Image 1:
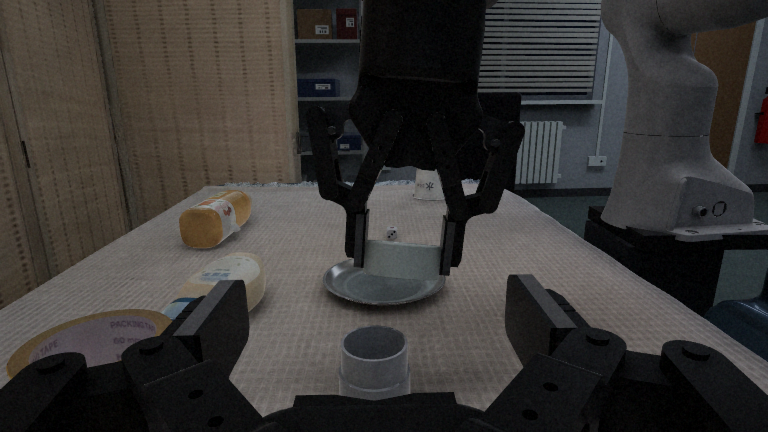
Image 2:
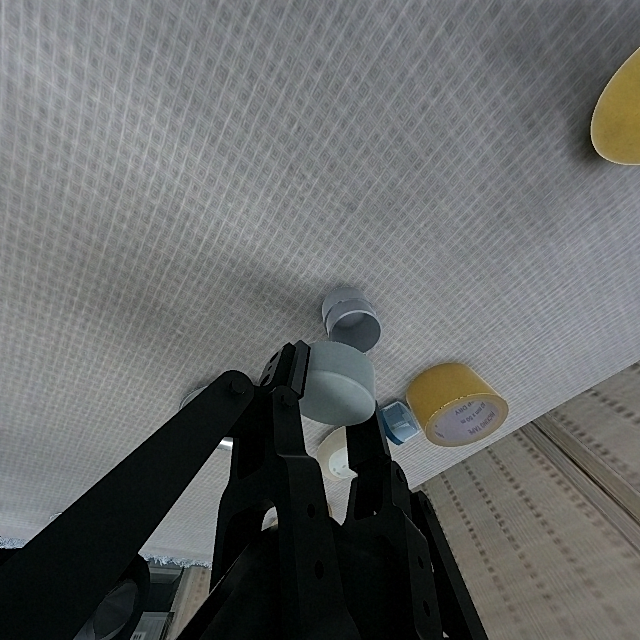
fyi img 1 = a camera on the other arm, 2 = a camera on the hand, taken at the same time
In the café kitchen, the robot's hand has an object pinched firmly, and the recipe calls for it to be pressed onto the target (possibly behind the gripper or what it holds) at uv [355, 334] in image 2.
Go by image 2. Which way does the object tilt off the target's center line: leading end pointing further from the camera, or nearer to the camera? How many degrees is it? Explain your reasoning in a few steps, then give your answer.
Leading end at (333, 370)
20 mm back along its center line: (327, 399)
If it were straight, that would be at (337, 396)
The difference has a component of 2.3 px further from the camera
At about 1.28 px/mm, that's 2.3 / 1.28 = 1.8 mm
Its tail end leans asin(1.8 / 20) = 5° that way, so its leading end points nearer to the camera
Answer: nearer, 5°

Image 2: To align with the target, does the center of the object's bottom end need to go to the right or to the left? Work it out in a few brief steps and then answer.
Leading end at (333, 370), target at (355, 334)
Gap along the axis ≈ 41.5 mm
Pushed straight on, it lands at (327, 335)
Its miss has a component of 27.9 px to the left
Scale that way ≈ 1.22 px/mm
Offset = 27.9 / 1.22 = 22.9 mm
Answer: right

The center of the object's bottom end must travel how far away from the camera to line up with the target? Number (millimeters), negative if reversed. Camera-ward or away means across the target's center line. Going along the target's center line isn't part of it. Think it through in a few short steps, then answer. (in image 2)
Image 2: leading end at (333, 370), target at (355, 334)
Image 1: leading end at (400, 275), target at (374, 341)
Let g be the gap along the axis, d the offset away from image 2's camera, and s the offset to the right in image 2
s ≈ -22.8 mm
In image 2 it looks 15.8 mm out along the axis: 0.57 g + 0.82 d + 0.1 s = 15.8
In image 1 it looks 43.2 mm out along the axis: 0.86 g + 0.29 d - 0.42 s = 43.2
Solving: g = 41.4 mm, d = -6.7 mm
Answer: 6.7

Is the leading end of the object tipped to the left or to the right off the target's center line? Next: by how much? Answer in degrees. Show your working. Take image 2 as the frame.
Leading end at (333, 370)
20 mm back along its center line: (327, 399)
If it were straight, that would be at (337, 396)
The difference has a component of 11.0 px to the left
At about 1.8 px/mm, that's 11.0 / 1.8 = 6.1 mm
Its tail end leans asin(6.1 / 20) = 18° that way, so its leading end points to the right
Answer: right, 18°
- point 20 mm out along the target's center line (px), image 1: (373, 314)
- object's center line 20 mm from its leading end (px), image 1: (403, 246)
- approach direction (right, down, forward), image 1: [0.01, 0.96, 0.27]
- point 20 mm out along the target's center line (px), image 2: (361, 349)
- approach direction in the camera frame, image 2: [-0.06, -0.47, 0.88]
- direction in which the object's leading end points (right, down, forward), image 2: [0.21, -0.60, 0.77]
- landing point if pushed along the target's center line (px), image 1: (400, 330)

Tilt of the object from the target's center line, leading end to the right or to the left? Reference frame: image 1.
left

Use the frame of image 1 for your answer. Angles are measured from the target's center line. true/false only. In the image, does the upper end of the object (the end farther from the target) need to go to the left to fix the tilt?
true
